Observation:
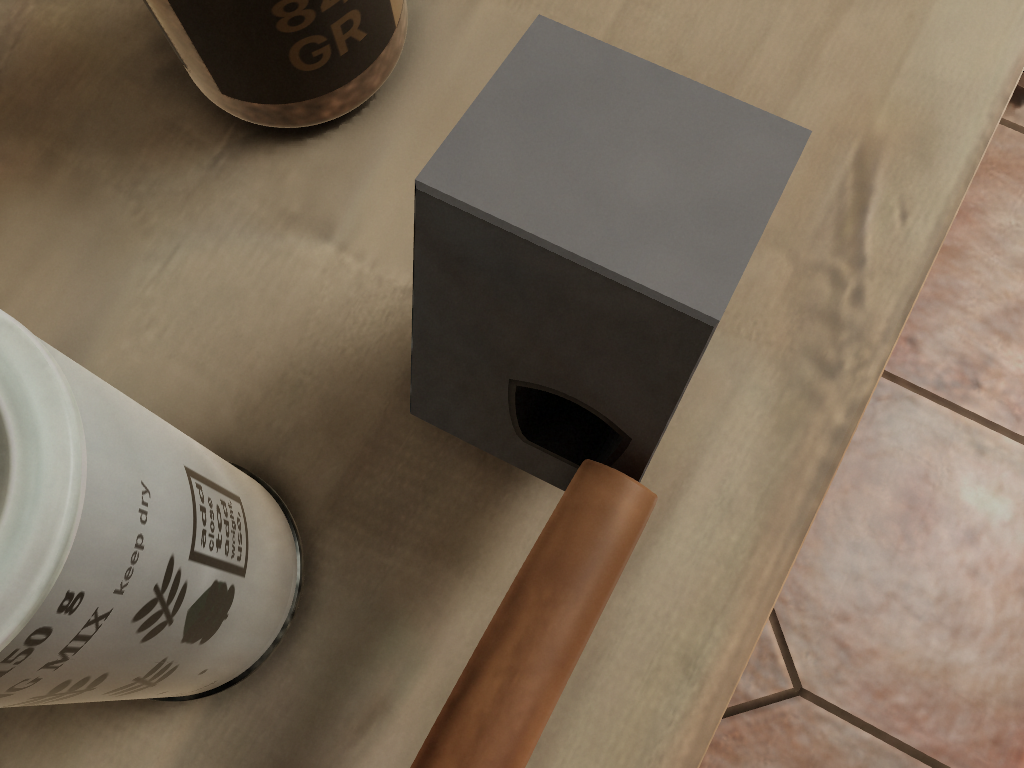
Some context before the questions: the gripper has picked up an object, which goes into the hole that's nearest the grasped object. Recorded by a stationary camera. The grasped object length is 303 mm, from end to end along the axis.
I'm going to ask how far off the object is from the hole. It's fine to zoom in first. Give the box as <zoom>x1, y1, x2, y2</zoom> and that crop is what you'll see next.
<zoom>340, 208, 900, 768</zoom>
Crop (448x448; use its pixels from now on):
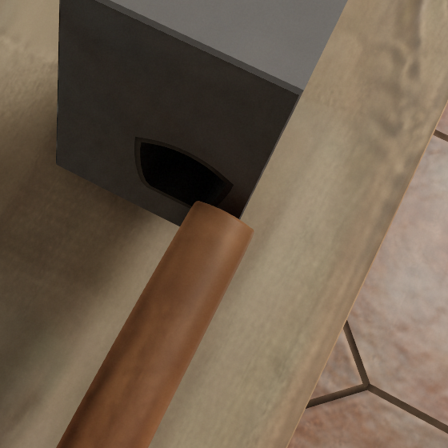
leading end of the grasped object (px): (223, 219)
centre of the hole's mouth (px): (179, 176)
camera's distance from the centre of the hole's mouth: 16.0 cm
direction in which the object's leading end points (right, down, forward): [0.48, -0.82, 0.30]
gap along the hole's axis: 2.9 mm
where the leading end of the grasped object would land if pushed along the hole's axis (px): (229, 208)
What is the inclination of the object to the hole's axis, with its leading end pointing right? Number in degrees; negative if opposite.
1
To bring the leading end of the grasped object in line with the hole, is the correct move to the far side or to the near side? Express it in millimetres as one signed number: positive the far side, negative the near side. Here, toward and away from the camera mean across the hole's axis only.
-1.6
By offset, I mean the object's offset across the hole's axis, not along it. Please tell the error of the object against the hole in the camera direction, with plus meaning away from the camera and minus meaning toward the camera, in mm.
+1.6 mm
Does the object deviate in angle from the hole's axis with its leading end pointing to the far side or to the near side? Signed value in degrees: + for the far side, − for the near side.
-11
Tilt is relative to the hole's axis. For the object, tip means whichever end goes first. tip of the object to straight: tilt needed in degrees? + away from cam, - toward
+11°
